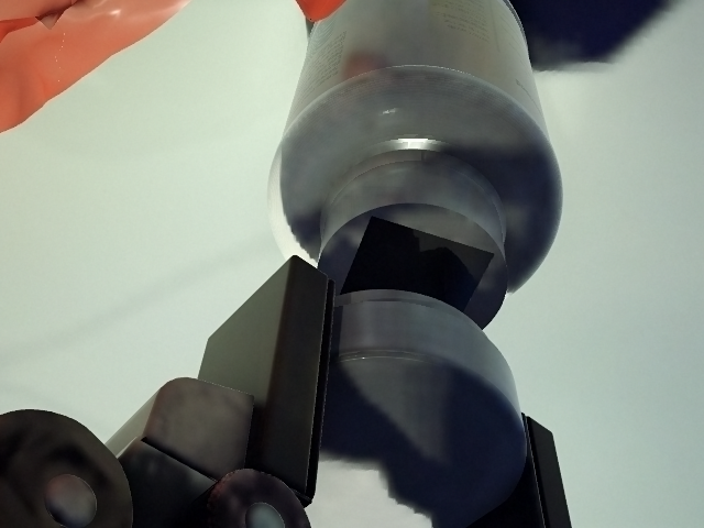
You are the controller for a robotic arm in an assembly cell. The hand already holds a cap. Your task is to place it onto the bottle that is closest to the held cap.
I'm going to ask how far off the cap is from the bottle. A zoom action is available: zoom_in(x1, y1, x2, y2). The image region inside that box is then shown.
zoom_in(150, 98, 580, 528)
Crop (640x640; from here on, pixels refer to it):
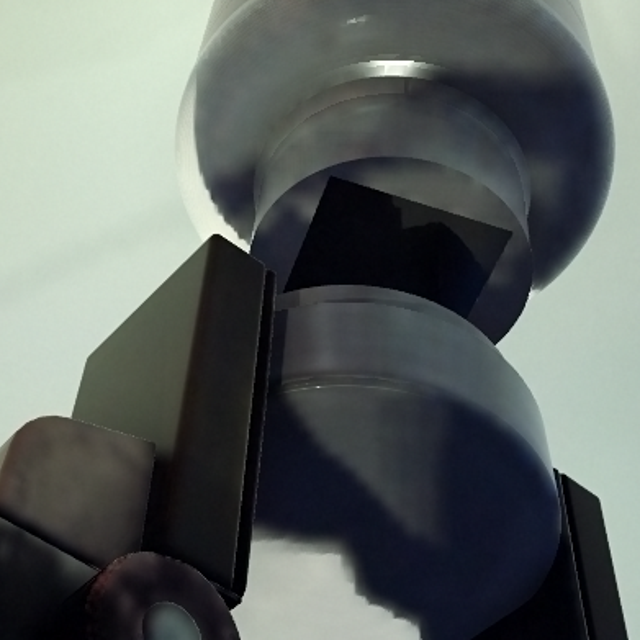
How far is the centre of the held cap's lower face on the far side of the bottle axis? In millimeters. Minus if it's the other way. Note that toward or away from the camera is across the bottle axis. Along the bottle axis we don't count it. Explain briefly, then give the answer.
Leading end at x=345, y=425, bottle at x=389, y=276
Gap along the axis ≈ 17.8 mm
Pushed straight on, it lands at x=352, y=314
Its miss has a component of 40.3 px away from the camera
Scale that way ≈ 6.83 px/mm
Offset = 40.3 / 6.83 = 5.9 mm
Answer: 5.9
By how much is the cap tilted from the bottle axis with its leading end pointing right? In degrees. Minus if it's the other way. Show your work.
Leading end at x=345, y=425
10 mm back along its center line: x=346, y=496
If it were straight, that would be at x=341, y=499
The difference has a component of 4.5 px right
At about 10.34 px/mm, that's 4.5 / 10.34 = 0.4 mm
Its rear end leans asin(0.4 / 10) = 2° that way, so its leading end points left
Answer: -2
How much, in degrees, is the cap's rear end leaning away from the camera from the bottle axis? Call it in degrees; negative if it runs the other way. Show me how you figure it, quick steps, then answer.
If it were straight, the cap would be seen about 45° from end-on
It's seen about 43° from end-on
Its rear end leans 45 - 43 = 2° toward the camera, so its leading end points away from the camera
Answer: -2
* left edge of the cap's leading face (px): x=171, y=422
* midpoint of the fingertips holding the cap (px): x=351, y=417
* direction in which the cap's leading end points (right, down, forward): [0.03, -0.57, 0.82]
